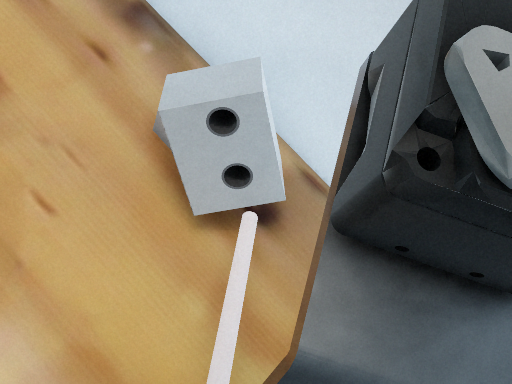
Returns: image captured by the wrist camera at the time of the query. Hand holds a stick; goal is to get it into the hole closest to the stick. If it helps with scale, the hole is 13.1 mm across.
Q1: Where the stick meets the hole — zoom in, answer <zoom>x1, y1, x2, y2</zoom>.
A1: <zoom>190, 150, 300, 260</zoom>
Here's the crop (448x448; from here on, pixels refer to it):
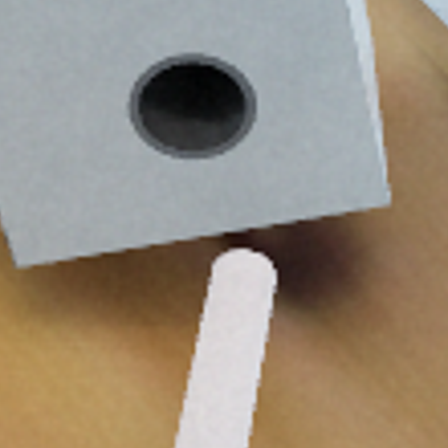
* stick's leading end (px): [244, 272]
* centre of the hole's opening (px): [192, 107]
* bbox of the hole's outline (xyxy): [138, 62, 246, 151]
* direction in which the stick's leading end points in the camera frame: [0.11, -0.58, 0.81]
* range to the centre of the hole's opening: 27.0 cm
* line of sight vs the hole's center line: 35 degrees
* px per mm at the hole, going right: 8.2
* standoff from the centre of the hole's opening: 27.5 mm
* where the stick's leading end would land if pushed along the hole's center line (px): [241, 131]

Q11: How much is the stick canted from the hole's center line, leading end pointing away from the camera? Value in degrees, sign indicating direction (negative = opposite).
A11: 1

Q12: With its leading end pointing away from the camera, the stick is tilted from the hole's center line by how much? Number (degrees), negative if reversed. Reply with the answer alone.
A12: 1

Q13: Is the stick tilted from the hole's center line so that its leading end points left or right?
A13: right

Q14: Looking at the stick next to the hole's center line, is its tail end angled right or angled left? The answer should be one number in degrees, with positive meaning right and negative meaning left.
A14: -8

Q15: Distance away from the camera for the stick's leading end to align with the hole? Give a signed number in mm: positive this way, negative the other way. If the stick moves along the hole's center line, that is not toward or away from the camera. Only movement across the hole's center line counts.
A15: -3.6
